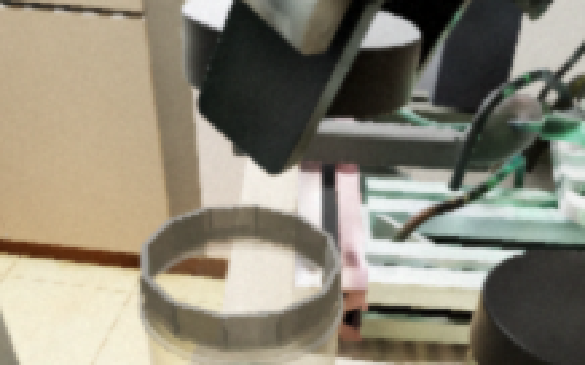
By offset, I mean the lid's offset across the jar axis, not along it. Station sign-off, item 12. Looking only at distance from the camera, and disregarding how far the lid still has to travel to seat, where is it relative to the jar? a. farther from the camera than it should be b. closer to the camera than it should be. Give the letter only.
a

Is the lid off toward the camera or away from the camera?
away from the camera

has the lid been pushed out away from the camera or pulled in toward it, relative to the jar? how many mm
pushed out away from the camera, 28.1 mm

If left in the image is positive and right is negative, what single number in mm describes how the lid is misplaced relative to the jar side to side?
-12.1 mm

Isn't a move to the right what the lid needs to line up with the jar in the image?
No

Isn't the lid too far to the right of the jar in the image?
Yes

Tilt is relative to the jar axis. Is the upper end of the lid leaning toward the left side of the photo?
No

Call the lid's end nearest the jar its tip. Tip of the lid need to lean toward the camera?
No
